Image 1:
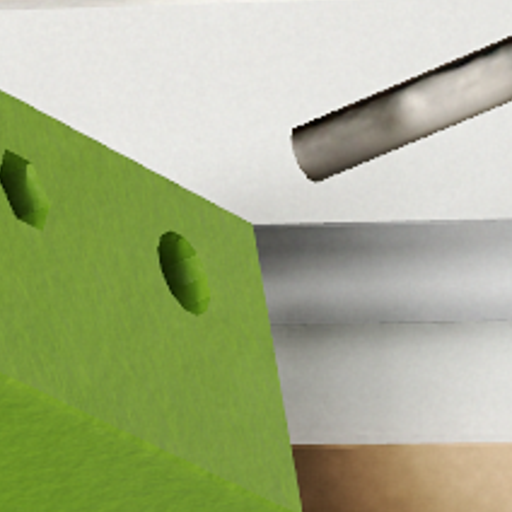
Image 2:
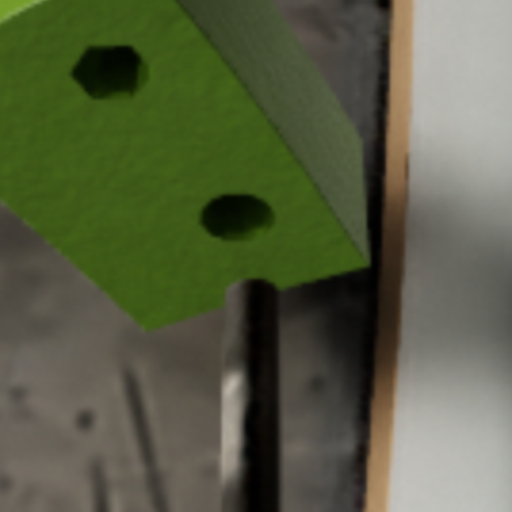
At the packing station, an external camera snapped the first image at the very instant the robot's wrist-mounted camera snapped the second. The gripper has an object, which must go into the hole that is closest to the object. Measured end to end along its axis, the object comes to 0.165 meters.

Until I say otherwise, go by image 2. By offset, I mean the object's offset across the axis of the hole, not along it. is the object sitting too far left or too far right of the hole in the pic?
too far right
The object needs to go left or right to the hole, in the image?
Left
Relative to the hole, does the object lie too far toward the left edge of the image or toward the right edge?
It lies too far toward the right edge.
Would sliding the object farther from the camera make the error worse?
No
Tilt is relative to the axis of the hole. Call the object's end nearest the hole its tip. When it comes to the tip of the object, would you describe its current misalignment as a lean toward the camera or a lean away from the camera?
Toward
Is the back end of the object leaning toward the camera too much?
No
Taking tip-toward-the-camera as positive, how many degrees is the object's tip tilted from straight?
2 degrees
